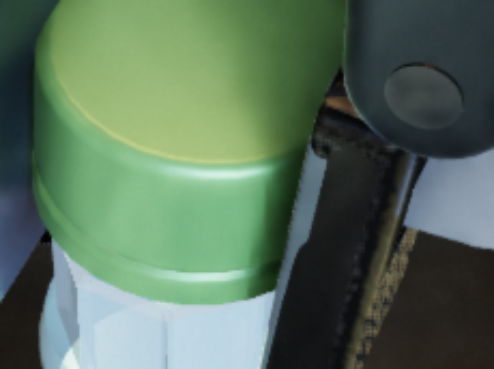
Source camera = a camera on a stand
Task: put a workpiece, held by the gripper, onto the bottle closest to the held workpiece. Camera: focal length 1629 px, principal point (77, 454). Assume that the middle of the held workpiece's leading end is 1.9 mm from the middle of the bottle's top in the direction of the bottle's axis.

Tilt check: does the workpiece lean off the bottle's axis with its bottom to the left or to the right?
left

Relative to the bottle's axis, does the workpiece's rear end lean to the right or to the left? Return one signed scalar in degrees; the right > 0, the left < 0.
4

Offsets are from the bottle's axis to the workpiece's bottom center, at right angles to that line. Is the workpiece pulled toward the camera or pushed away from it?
pushed

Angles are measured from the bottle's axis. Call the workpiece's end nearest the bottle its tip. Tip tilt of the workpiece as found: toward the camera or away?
As found, the tip is tilted 3° away from the camera.

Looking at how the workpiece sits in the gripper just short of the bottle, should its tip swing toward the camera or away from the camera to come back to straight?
Its tip should swing 3° toward the camera.
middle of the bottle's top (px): (178, 222)
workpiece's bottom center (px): (190, 180)
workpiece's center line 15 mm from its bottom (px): (206, 53)
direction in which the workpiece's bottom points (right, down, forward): [-0.03, 0.53, 0.85]
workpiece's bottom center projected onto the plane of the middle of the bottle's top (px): (189, 196)
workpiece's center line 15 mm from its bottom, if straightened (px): (193, 46)
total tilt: 5°
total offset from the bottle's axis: 3.3 mm
